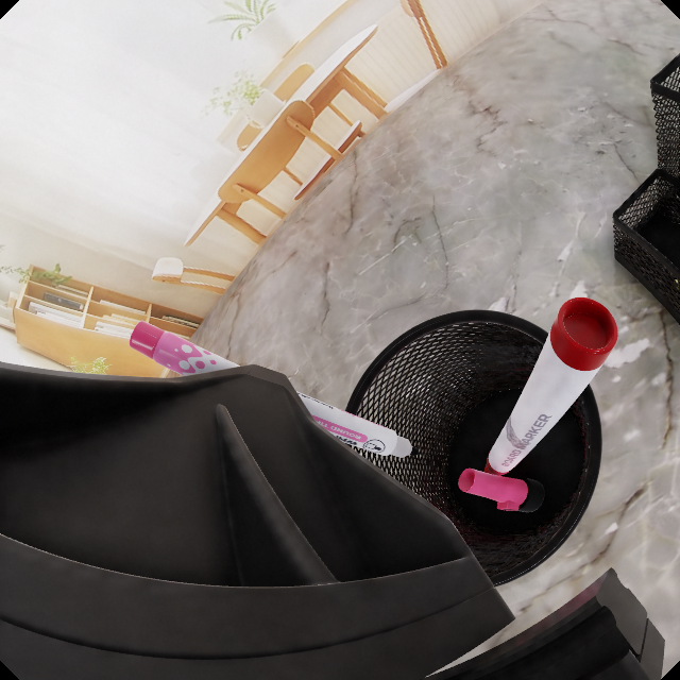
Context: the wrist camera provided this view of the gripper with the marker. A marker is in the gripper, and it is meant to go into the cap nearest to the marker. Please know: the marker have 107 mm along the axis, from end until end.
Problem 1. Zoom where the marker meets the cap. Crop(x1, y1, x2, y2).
crop(330, 360, 510, 540)
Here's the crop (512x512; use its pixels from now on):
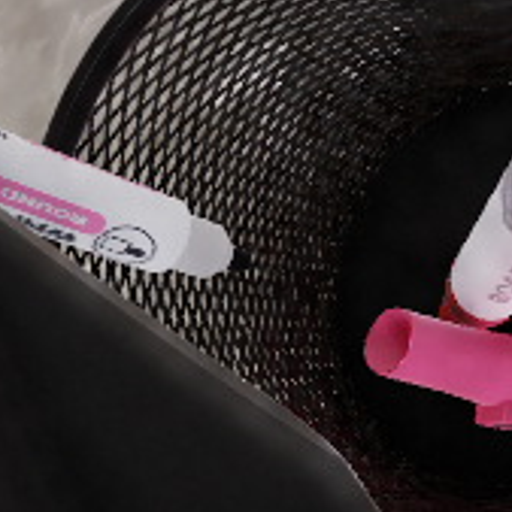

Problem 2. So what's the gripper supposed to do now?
Swing the marker's rear end 8° away from the viewer, pivoting on its leading end. Move the marker 0.0045 m toward the bottom of the picture. Then slide it straight in.

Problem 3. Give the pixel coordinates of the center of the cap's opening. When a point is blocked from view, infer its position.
(387, 341)

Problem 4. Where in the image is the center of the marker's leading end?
(252, 265)

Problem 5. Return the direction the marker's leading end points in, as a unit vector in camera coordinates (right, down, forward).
[0.85, 0.43, 0.32]

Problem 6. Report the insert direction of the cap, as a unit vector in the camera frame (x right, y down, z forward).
[0.89, 0.41, 0.19]

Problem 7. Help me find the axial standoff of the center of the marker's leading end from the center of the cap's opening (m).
0.0280

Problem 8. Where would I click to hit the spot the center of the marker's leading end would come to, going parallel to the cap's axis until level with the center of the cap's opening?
(399, 313)

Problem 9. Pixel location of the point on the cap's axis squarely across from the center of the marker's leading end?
(239, 296)
